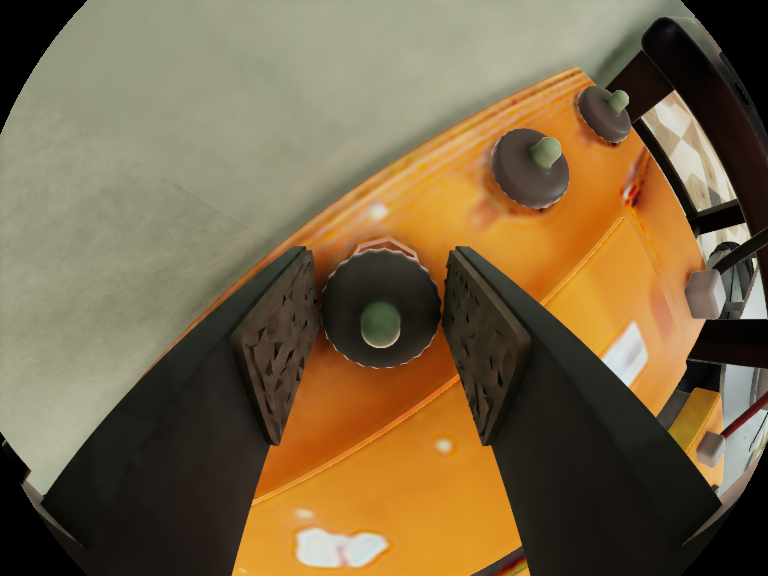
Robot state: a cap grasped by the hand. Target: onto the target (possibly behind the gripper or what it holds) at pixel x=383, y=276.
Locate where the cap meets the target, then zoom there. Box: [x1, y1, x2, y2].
[260, 140, 490, 370]
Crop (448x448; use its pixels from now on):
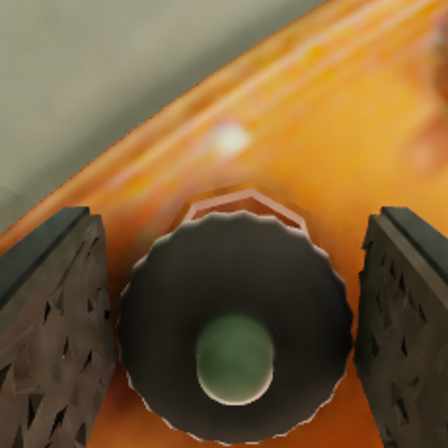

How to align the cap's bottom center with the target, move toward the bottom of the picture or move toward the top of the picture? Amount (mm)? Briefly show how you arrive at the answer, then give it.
Bottom at (235, 322), target at (240, 265)
Gap along the axis ≈ 7.0 mm
Pushed straight on, it lands at (235, 322)
Its miss has a component of 57.2 px toward the bottom of the picture
Scale that way ≈ 5.81 px/mm
Offset = 57.2 / 5.81 = 9.8 mm
=> Up, 9.8 mm

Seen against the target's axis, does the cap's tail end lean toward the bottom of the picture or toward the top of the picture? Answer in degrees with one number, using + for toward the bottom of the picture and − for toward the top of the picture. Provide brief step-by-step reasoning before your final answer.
Bottom at (235, 322)
20 mm back along its center line: (234, 365)
If it were straight, that would be at (231, 321)
The difference has a component of 43.3 px toward the bottom of the picture
At about 8.09 px/mm, that's 43.3 / 8.09 = 5.4 mm
Its tail end leans asin(5.4 / 20) = 16° that way, so its bottom points toward the top of the picture
=> 16
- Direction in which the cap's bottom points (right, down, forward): [-0.01, -0.20, 0.98]
